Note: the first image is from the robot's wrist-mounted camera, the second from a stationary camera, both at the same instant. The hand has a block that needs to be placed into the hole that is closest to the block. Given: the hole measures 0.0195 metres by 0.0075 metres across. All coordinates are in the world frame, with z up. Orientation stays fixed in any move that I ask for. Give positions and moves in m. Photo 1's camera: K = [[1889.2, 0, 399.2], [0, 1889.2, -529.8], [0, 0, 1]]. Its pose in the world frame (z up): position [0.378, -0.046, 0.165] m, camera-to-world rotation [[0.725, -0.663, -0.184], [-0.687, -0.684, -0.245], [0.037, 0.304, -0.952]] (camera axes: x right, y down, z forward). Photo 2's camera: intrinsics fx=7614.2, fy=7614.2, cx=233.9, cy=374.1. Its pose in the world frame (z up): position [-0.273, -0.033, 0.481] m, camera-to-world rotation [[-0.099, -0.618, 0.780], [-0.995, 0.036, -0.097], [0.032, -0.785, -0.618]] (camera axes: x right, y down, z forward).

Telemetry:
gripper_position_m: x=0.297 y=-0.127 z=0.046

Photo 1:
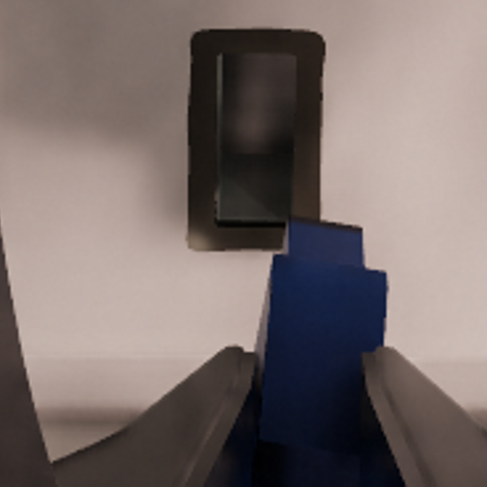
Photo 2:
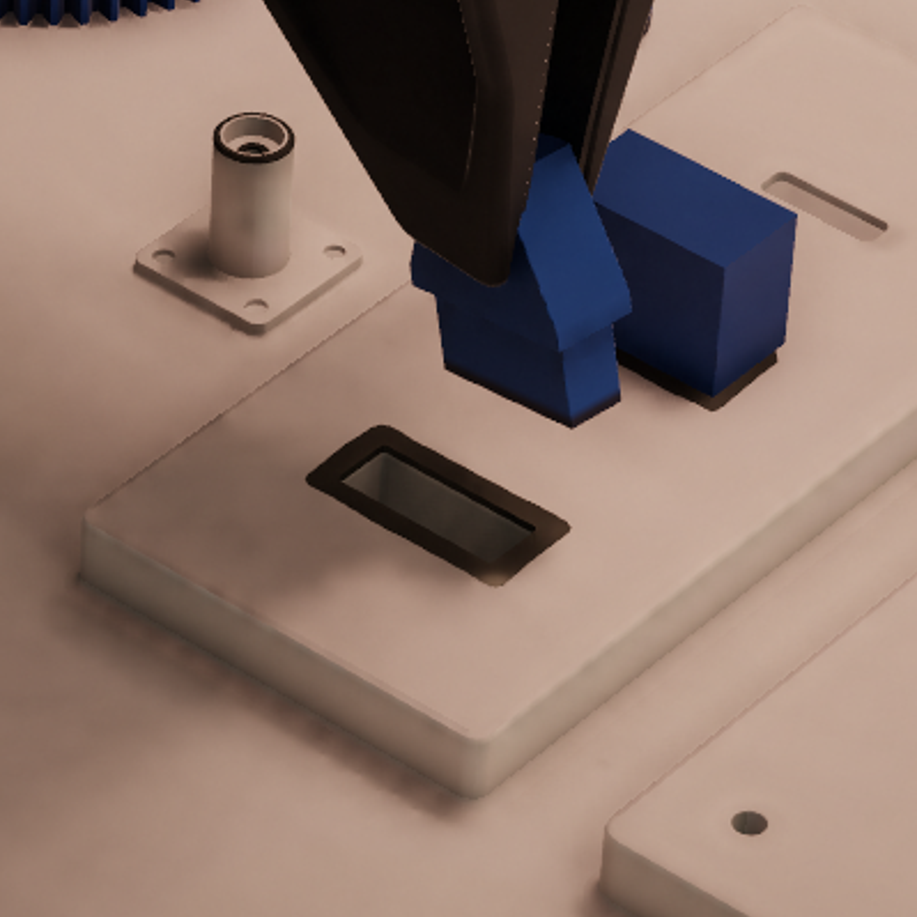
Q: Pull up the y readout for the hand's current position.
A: -0.127 m
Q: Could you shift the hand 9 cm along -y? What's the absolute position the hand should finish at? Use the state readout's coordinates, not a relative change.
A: x=0.297 y=-0.217 z=0.046
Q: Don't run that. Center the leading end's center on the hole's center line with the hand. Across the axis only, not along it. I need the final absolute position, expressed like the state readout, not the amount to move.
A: x=0.298 y=-0.119 z=0.046
